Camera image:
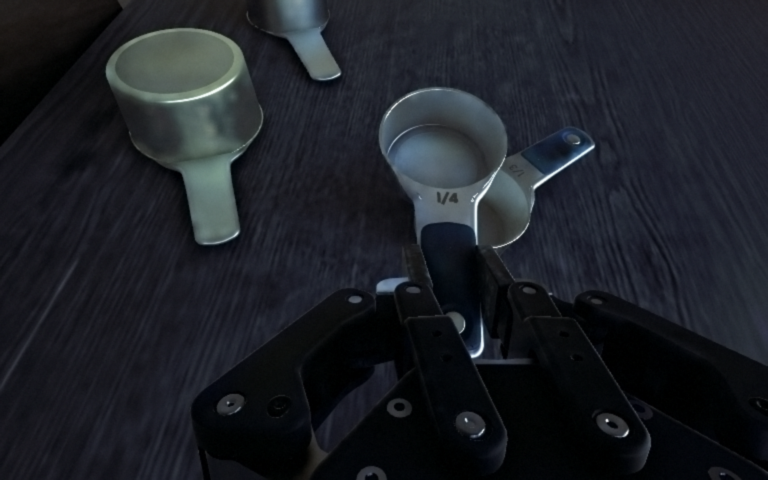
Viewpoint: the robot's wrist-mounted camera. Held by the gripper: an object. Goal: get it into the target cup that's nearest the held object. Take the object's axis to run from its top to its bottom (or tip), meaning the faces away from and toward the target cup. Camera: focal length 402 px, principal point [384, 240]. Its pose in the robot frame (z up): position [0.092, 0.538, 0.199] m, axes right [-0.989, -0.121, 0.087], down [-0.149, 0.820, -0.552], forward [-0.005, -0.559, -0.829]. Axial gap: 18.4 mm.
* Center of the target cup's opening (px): [472, 198]

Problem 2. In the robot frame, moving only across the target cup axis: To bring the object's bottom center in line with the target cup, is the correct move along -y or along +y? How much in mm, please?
2.3 mm +y
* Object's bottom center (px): [435, 166]

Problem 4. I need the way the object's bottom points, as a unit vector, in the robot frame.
[-0.04, -0.18, -0.98]
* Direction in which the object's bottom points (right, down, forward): [-0.02, 0.41, 0.91]

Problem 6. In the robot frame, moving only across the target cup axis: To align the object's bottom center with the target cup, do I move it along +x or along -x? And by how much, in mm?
24.8 mm -x
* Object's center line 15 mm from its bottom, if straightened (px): [441, 144]

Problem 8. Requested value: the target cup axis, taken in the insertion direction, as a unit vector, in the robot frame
[0.00, 0.00, -1.00]
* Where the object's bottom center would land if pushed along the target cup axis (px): [429, 189]
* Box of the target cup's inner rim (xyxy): [417, 158, 527, 245]

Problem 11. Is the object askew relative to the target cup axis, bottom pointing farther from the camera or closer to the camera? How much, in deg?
10° farther

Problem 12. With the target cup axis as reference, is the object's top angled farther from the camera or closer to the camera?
Closer

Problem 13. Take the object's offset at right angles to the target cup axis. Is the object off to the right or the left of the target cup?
It's off to the left.

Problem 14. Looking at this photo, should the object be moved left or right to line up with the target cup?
It should be moved right.
